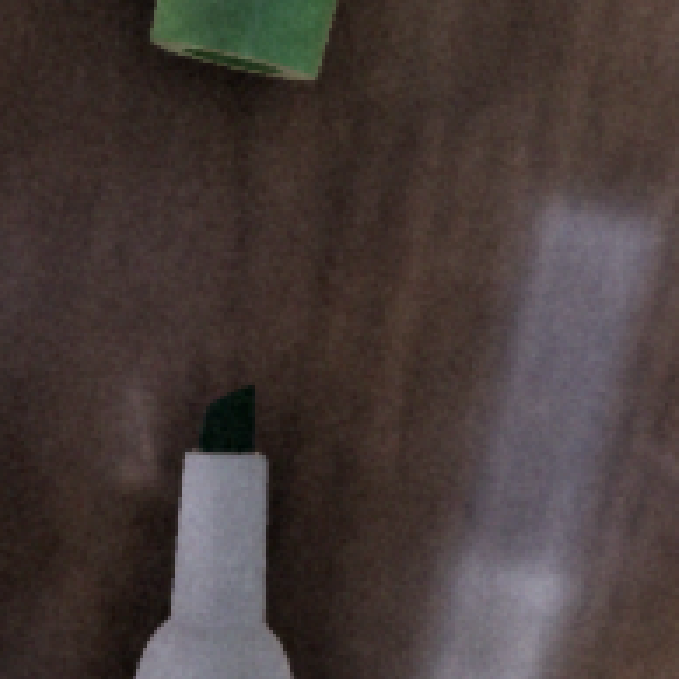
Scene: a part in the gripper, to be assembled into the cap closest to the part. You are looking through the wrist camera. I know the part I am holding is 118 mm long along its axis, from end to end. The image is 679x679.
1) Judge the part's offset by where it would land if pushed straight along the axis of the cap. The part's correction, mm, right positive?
-7.2 mm

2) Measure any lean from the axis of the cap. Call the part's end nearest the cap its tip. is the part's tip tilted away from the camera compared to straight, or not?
yes

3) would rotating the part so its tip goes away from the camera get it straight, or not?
no

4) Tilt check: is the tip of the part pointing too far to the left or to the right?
left

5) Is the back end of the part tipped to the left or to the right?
right
